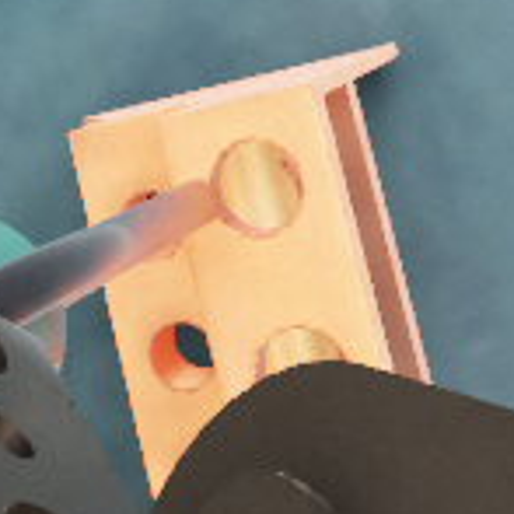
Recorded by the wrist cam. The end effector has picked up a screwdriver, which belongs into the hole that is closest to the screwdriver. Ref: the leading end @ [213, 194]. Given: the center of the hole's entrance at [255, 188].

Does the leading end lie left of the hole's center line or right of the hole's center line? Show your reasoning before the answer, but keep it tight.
Leading end at [213, 194], hole at [255, 188]
Gap along the axis ≈ 8.3 mm
Pushed straight in, it lands at [226, 186]
Its miss has a component of 28.7 px left
Scale that way ≈ 7.33 px/mm
Offset = 28.7 / 7.33 = 3.9 mm
=> Left

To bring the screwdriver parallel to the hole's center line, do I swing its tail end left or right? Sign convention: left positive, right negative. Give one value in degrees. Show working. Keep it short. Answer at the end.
Leading end at [213, 194]
50 mm back along its center line: [108, 249]
If it were straight, that would be at [116, 256]
The difference has a component of 8.5 px left
At about 9.19 px/mm, that's 8.5 / 9.19 = 0.9 mm
Its tail end leans asin(0.9 / 50) = 1° that way, so its leading end points right
=> -1

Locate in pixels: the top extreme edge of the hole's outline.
[254, 141]

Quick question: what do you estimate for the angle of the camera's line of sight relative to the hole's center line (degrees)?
13°

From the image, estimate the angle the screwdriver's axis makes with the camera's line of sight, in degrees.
14°
